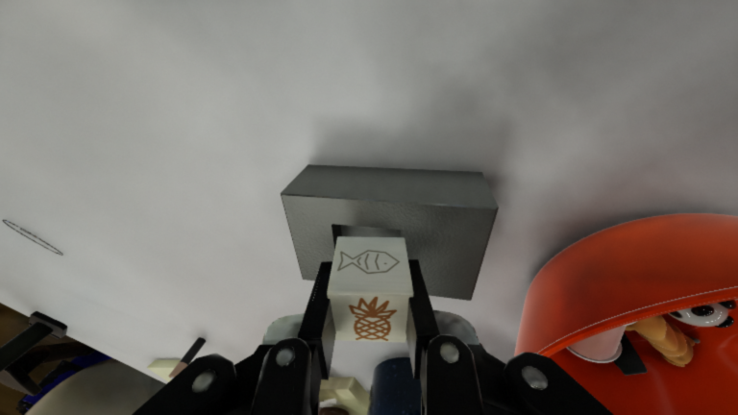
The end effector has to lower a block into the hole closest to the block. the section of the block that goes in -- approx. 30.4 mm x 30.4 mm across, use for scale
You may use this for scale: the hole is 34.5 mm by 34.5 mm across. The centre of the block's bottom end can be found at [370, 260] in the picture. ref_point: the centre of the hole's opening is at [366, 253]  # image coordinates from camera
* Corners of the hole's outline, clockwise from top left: [331, 223], [401, 229], [398, 279], [338, 272]
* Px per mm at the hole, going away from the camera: 1.4
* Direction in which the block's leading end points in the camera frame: [0.01, -0.54, 0.84]
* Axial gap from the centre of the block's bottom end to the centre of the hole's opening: 9 mm
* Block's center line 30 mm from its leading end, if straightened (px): [356, 317]
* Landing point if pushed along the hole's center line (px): [373, 247]
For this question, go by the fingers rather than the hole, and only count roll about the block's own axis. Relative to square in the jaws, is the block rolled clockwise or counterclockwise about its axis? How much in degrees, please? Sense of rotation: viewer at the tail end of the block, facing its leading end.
Clockwise, 1°
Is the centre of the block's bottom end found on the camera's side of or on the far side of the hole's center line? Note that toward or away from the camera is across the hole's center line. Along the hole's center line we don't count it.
Camera's side
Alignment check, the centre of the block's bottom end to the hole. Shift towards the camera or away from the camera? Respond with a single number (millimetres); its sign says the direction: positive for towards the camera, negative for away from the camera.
-5
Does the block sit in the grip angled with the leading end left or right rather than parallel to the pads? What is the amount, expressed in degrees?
0°
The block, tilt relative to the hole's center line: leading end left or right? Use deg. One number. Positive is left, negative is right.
+9
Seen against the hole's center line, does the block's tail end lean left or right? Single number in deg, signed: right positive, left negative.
+9
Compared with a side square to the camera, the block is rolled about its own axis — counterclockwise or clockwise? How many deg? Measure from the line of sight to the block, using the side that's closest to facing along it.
0°
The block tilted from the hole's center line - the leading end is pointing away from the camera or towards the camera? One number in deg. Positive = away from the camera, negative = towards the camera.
+2
